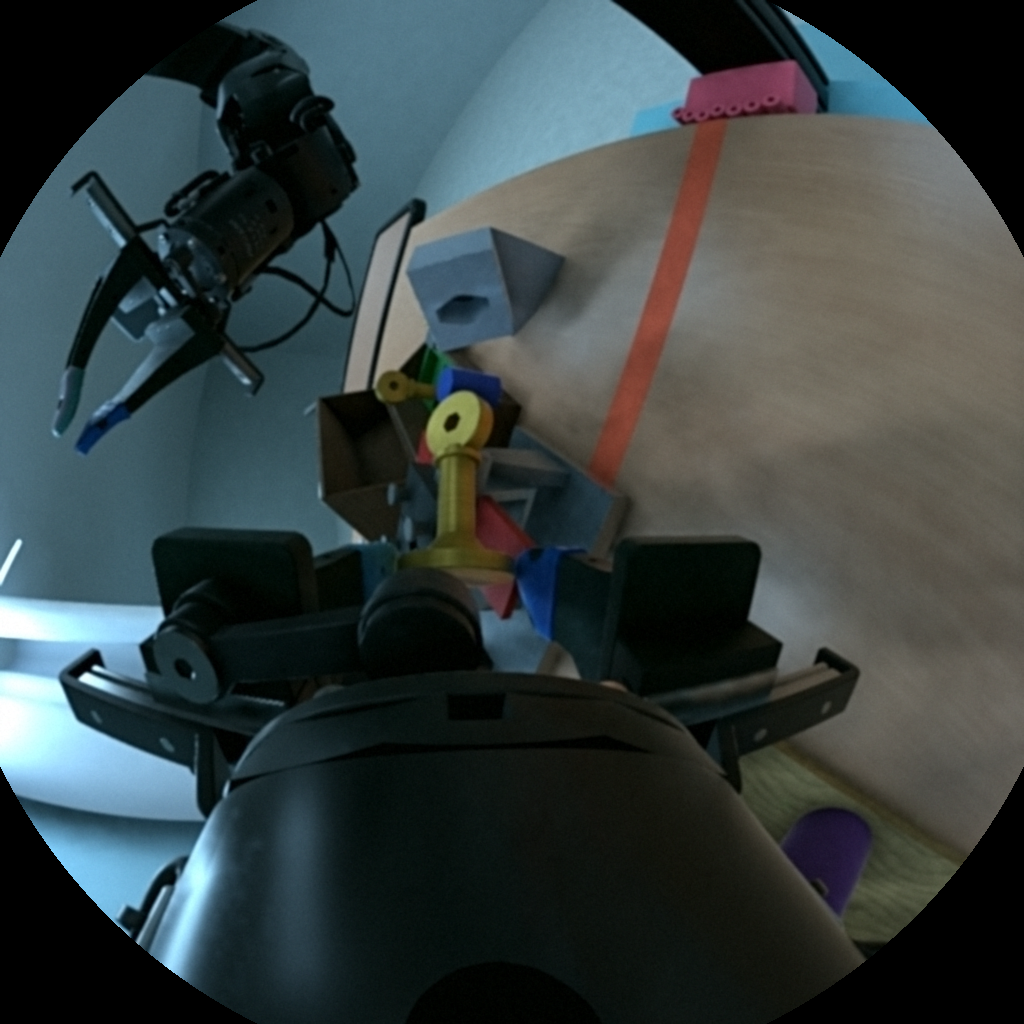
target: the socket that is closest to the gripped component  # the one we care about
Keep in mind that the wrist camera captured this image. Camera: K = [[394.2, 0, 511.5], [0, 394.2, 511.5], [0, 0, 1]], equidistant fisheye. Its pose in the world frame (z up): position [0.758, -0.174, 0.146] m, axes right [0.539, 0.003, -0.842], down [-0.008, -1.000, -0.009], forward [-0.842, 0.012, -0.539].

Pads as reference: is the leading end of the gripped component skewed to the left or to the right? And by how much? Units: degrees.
0°
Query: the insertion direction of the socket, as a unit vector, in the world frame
[-0.49, 0.85, -0.22]
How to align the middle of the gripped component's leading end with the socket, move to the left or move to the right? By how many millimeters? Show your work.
Leading end at x=459, y=397, socket at x=463, y=310
Gap along the axis ≈ 76.1 mm
Pushed straight in, it lands at x=462, y=309
Its miss has a component of 0.9 px to the left
Scale that way ≈ 1.83 px/mm
Offset = 0.9 / 1.83 = 0.5 mm
Answer: right, 0.5 mm
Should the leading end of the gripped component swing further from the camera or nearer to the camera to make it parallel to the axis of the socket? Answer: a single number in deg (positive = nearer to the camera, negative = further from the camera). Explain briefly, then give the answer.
Leading end at x=459, y=397
50 mm back along its center line: x=456, y=514
If it were straight, that would be at x=458, y=499
The difference has a component of 18.6 px further from the camera
At about 1.64 px/mm, that's 18.6 / 1.64 = 11.3 mm
Its tail end leans asin(11.3 / 50) = 13° that way, so its leading end points nearer to the camera
Answer: -13
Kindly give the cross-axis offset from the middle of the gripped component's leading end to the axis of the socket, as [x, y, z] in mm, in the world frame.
[0.2, 0.0, -0.4]
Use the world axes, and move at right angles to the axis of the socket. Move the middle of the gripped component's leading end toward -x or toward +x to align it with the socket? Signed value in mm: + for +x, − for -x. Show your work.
Move to the right ≈ 0.5 mm, along [0.42, 0.01, -0.91]
Move further from the camera ≈ 0.0 mm, along [-0.77, -0.53, -0.36]
x: 0.5 × 0.42 + 0.0 × -0.77 = 0.2 mm
Answer: 0.2
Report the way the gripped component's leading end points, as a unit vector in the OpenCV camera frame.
[-0.04, -0.94, 0.33]
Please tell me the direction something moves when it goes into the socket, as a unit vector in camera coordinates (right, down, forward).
[-0.08, -0.84, 0.54]
